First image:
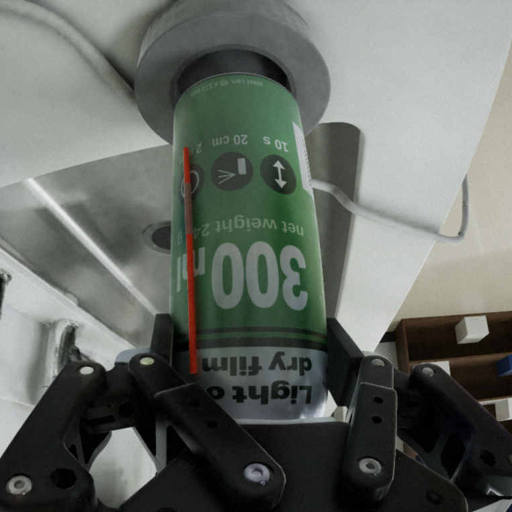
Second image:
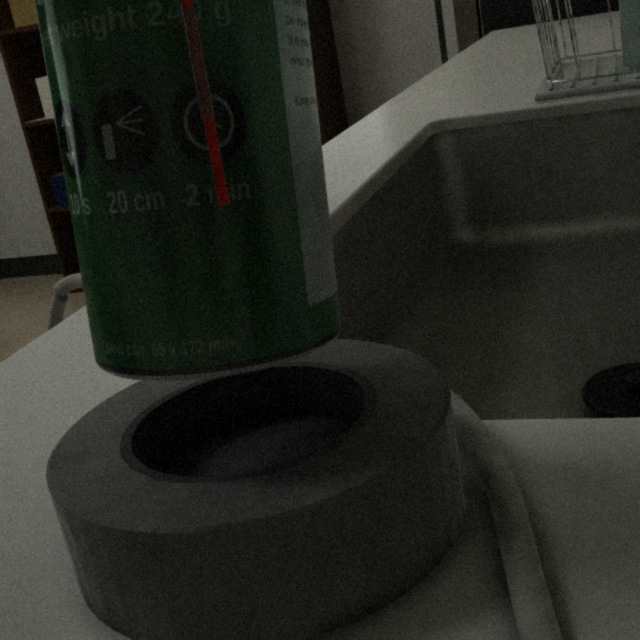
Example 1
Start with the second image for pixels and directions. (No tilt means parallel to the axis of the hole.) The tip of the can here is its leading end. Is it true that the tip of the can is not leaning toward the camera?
No
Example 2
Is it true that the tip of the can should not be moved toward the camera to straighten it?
Yes
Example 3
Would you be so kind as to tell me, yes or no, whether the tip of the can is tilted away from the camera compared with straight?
No
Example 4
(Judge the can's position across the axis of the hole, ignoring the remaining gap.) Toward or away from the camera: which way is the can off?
Toward the camera
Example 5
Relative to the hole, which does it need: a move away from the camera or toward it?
away
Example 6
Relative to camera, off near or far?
Near
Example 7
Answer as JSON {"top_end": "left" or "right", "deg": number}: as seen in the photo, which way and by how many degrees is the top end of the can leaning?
{"top_end": "right", "deg": 4}
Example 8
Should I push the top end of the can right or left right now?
Left
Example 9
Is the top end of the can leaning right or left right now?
Right
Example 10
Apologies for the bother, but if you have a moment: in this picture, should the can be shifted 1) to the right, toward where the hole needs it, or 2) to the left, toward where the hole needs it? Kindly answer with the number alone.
1
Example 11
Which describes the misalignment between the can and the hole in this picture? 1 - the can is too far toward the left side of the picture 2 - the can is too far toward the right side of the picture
1
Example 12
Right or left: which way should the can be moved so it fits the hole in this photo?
right
